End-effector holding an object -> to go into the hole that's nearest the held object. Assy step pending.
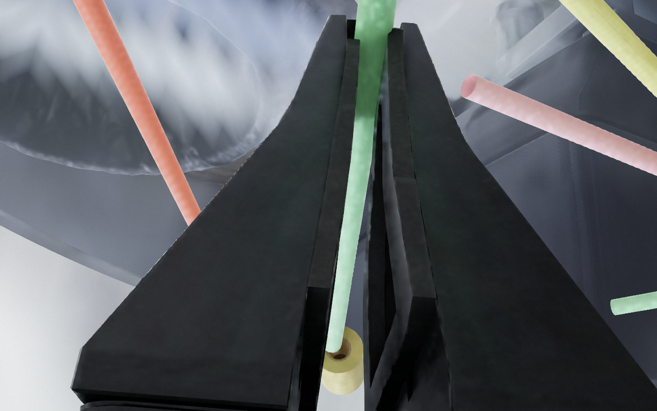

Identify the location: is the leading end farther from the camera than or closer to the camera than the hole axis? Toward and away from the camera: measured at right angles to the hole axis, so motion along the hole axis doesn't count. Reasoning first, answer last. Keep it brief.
Leading end at [331, 343], hole at [338, 348]
Gap along the axis ≈ 4.8 mm
Pushed straight in, it lands at [332, 347]
Its miss has a component of 2.0 px farther from the camera
Scale that way ≈ 3.15 px/mm
Offset = 2.0 / 3.15 = 0.6 mm
Answer: farther
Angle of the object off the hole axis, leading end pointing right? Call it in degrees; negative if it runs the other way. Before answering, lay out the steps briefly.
Leading end at [331, 343]
50 mm back along its center line: [341, 267]
If it were straight, that would be at [321, 284]
The difference has a component of 23.1 px right
At about 4.02 px/mm, that's 23.1 / 4.02 = 5.7 mm
Its rear end leans asin(5.7 / 50) = 7° that way, so its leading end points left
Answer: -7
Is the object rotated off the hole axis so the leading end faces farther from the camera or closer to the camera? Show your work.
If it were straight, the object would be seen about 17° from end-on
It's seen about 22° from end-on
Its rear end leans 22 - 17 = 5° farther from the camera, so its leading end points closer to the camera
Answer: closer
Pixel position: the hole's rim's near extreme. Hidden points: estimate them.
[340, 359]
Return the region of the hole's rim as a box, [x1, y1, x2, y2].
[328, 338, 348, 359]
